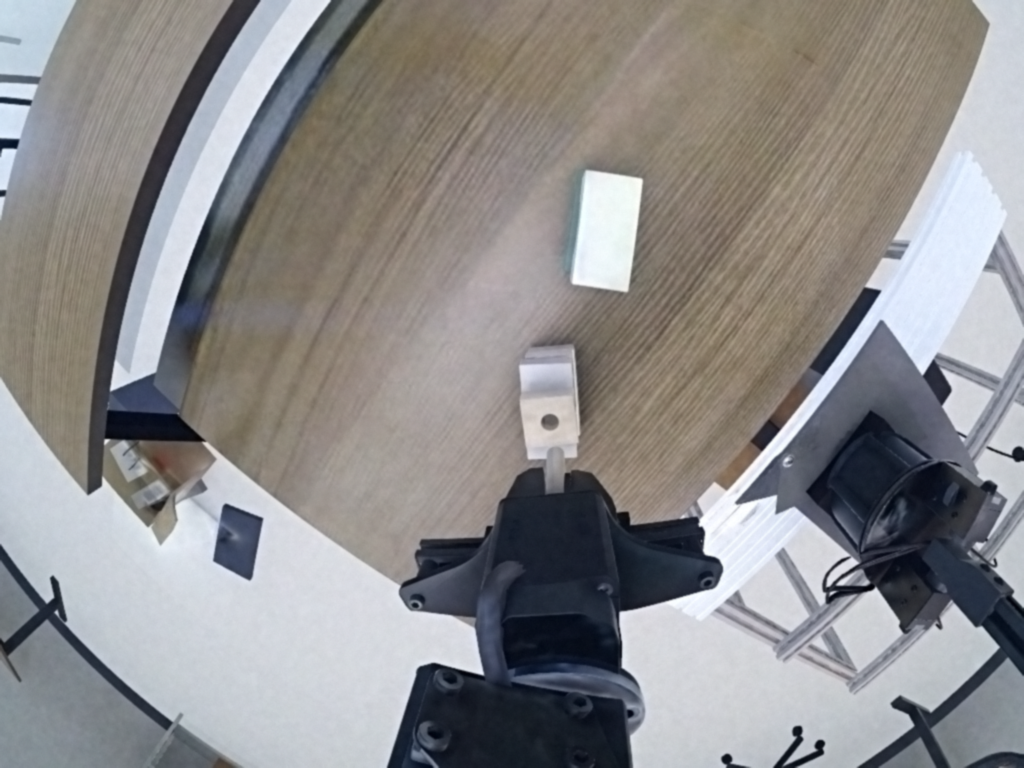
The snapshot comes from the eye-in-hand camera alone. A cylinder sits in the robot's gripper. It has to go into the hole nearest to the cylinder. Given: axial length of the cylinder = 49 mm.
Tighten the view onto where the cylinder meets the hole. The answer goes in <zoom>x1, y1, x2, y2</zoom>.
<zoom>500, 400, 630, 530</zoom>
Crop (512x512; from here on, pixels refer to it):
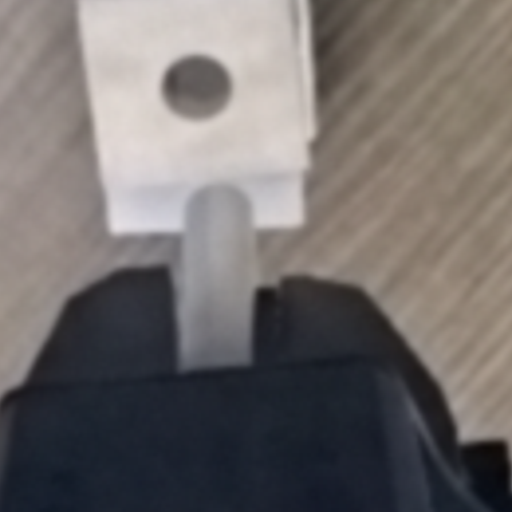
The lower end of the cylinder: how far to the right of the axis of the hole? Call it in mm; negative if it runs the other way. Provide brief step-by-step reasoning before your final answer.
Leading end at [218, 213], hole at [196, 88]
Gap along the axis ≈ 32.6 mm
Pushed straight in, it lands at [220, 112]
Its miss has a component of 23.9 px right
Scale that way ≈ 7.12 px/mm
Offset = 23.9 / 7.12 = 3.4 mm
Final answer: 3.4
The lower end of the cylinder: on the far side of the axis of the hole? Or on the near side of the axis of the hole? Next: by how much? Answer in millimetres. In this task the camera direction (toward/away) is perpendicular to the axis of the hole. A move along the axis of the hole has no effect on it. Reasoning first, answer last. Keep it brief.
Leading end at [218, 213], hole at [196, 88]
Gap along the axis ≈ 32.6 mm
Pushed straight in, it lands at [220, 112]
Its miss has a component of 23.4 px to the far side
Scale that way ≈ 6.59 px/mm
Offset = 23.4 / 6.59 = 3.6 mm
Final answer: 3.6 mm to the far side
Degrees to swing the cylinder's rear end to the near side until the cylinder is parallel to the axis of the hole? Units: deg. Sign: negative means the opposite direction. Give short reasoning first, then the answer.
If it were straight, the cylinder would be seen about 26° from end-on
It's seen about 33° from end-on
Its rear end leans 33 - 26 = 7° to the far side, so its leading end points to the near side
Final answer: 7
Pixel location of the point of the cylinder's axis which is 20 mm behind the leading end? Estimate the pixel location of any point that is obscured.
[222, 307]
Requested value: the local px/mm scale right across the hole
7.1
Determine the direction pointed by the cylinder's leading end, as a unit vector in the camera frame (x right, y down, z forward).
[0.06, -0.41, 0.91]
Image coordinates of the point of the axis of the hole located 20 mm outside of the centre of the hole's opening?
[194, 145]
